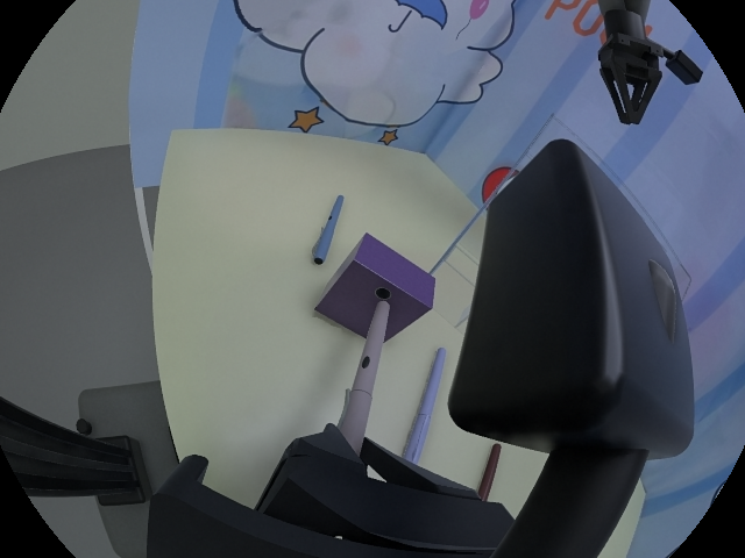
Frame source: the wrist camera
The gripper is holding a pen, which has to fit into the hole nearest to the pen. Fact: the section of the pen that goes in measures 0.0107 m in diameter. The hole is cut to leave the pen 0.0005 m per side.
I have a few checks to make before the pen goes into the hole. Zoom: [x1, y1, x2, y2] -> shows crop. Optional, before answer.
[330, 260, 450, 380]
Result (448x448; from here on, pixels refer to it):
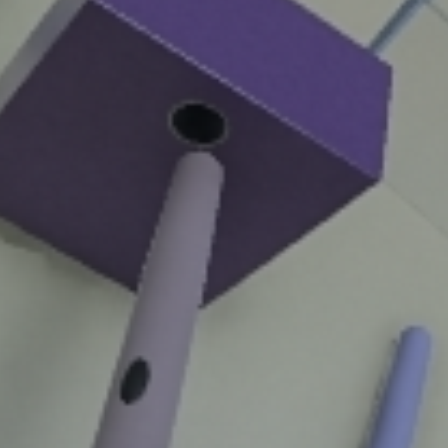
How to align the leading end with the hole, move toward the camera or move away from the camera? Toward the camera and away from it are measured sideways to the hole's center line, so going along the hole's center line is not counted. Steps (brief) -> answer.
Leading end at [201, 166], hole at [198, 124]
Gap along the axis ≈ 7.6 mm
Pushed straight in, it lands at [208, 139]
Its miss has a component of 12.5 px away from the camera
Scale that way ≈ 3.21 px/mm
Offset = 12.5 / 3.21 = 3.9 mm
=> Toward
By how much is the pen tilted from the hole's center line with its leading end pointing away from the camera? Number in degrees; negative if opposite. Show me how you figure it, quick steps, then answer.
Leading end at [201, 166]
50 mm back along its center line: [157, 342]
If it were straight, that would be at [144, 368]
The difference has a component of 25.0 px toward the camera
At about 2.85 px/mm, that's 25.0 / 2.85 = 8.8 mm
Its back end leans asin(8.8 / 50) = 10° that way, so its leading end points away from the camera
=> 10
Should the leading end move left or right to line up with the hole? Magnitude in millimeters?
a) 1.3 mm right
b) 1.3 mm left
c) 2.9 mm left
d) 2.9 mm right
c
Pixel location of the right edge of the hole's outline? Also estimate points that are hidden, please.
[225, 131]
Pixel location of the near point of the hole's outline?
[203, 105]
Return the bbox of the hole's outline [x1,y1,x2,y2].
[171, 103, 226, 143]
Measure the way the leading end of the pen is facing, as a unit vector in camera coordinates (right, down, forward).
[0.18, -0.54, 0.82]
